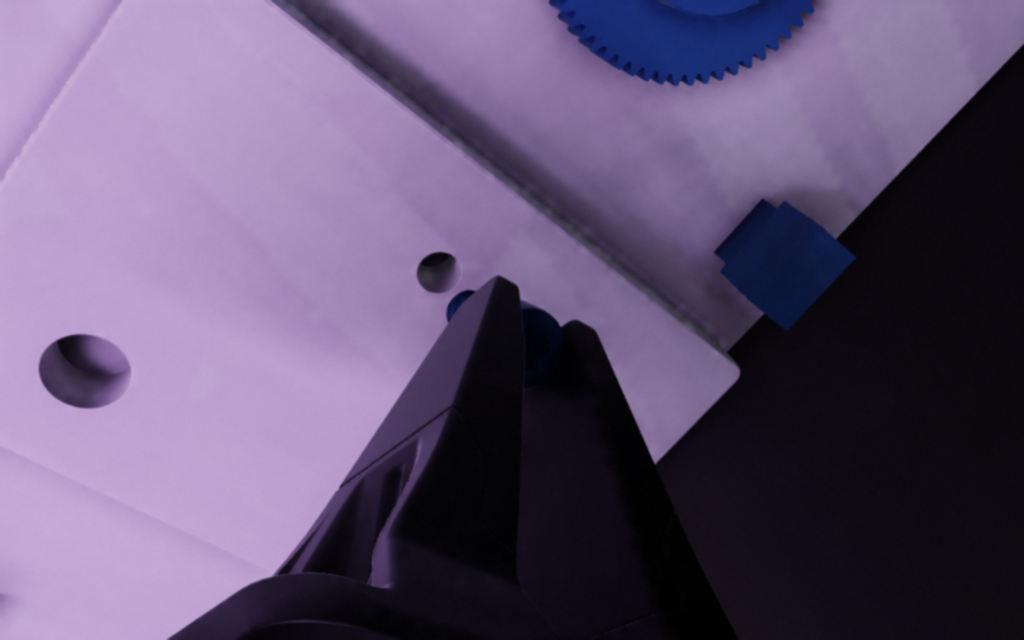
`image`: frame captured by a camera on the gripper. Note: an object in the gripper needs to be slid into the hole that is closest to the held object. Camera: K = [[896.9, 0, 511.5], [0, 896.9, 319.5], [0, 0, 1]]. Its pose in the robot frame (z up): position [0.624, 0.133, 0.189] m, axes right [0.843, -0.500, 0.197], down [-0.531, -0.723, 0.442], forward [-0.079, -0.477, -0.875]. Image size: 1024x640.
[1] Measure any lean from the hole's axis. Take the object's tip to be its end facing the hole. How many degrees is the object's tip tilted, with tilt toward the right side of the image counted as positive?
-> -14°
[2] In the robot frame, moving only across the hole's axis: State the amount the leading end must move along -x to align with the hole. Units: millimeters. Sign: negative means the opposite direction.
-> 2.9
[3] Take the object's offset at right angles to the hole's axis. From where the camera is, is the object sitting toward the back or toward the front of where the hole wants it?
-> front
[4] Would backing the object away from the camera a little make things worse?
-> No
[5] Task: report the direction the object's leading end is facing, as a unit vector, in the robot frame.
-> [-0.28, -0.09, -0.95]
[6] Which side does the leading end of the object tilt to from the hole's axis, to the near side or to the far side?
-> far side
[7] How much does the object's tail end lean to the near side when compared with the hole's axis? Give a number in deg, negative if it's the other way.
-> 10
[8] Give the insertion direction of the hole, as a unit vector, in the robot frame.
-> [0.00, 0.00, -1.00]
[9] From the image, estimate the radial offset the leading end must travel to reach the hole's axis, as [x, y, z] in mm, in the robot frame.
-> [-2.9, -0.4, 0.0]
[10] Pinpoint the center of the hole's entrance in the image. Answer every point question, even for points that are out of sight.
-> (439, 273)
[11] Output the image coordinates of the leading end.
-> (466, 311)
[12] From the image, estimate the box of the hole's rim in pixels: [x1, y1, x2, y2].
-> [417, 252, 461, 293]
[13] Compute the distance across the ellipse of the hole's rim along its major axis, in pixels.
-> 44
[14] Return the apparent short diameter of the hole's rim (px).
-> 40
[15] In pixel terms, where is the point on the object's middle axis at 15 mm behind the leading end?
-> (496, 328)
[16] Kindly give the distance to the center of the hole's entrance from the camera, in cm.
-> 18.5 cm
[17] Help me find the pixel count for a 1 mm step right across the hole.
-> 4.9
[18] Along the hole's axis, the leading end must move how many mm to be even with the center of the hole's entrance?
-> 22.3 mm
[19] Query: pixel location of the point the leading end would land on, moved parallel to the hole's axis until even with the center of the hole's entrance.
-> (450, 264)
